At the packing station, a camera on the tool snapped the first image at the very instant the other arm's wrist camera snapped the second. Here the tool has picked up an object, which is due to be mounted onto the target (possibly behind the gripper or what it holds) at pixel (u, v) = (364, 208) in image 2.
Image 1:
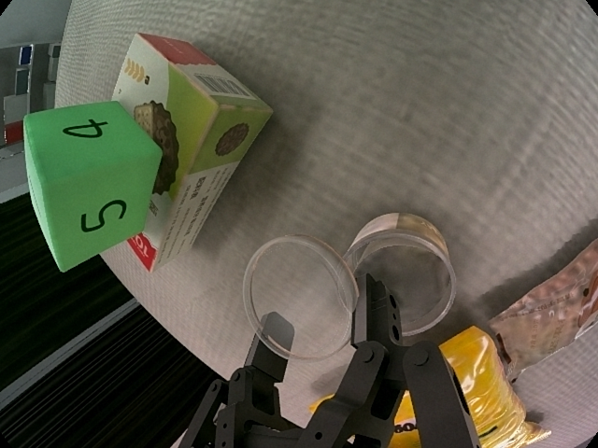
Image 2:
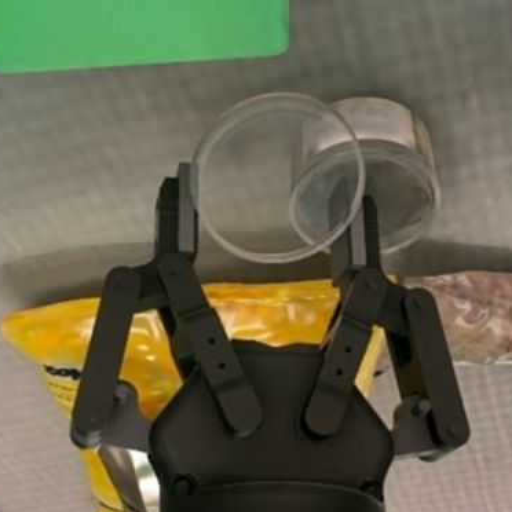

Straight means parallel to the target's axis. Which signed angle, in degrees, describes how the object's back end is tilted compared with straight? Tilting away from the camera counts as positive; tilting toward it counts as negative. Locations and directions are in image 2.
-20°
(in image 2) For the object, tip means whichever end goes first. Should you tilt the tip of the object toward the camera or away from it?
toward
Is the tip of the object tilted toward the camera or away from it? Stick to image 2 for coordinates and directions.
away
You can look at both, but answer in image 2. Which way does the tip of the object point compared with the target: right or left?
Left
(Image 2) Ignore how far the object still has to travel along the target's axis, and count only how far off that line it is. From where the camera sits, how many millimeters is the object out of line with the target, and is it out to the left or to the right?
32 mm, to the left
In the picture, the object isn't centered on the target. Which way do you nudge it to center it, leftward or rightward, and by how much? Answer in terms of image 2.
Rightward, 32 mm
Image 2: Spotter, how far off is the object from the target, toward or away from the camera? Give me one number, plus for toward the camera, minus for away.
+30 mm
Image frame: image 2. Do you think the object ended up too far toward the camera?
Yes
